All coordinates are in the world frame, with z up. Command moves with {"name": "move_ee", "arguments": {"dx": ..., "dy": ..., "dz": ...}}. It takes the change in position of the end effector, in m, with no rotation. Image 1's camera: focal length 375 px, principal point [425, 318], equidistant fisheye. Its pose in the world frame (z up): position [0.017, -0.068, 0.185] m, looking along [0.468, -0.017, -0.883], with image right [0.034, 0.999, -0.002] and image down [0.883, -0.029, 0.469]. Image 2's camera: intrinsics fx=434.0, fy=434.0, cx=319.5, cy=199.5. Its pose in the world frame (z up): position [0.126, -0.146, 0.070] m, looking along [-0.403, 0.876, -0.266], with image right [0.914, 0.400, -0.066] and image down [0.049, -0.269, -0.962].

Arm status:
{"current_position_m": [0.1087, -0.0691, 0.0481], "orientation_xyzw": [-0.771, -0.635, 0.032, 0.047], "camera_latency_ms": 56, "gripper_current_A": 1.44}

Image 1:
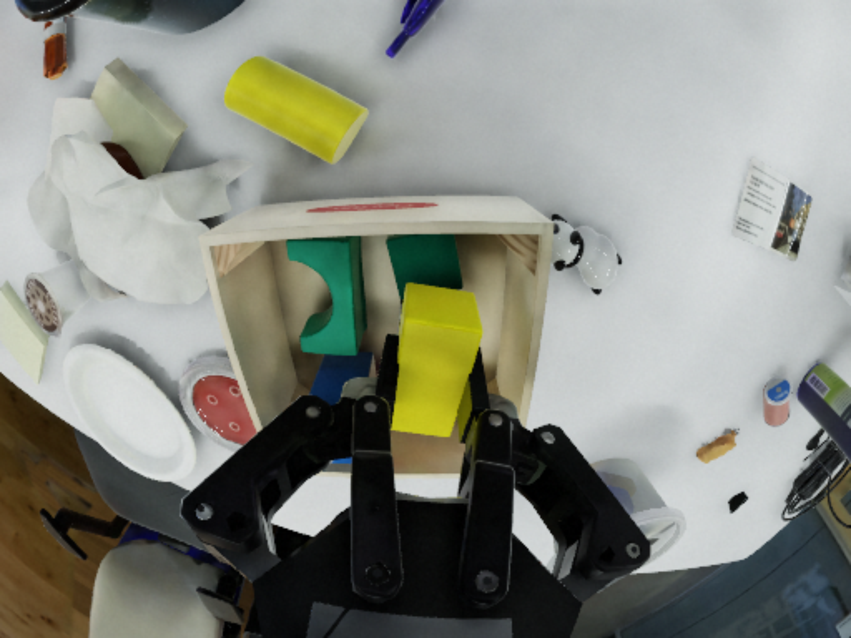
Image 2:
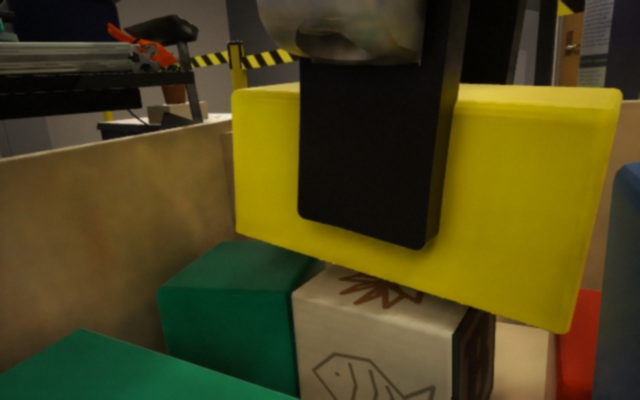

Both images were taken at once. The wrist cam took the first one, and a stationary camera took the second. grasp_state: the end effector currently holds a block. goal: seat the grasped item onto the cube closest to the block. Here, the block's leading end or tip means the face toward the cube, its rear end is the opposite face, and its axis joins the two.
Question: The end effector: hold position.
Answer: {"name": "move_ee", "arguments": {"dx": 0.0000, "dy": 0.0000, "dz": 0.0000}}
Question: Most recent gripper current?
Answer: 1.44 A
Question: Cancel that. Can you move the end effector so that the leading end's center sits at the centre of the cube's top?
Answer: {"name": "move_ee", "arguments": {"dx": -0.0003, "dy": -0.0002, "dz": -0.0066}}
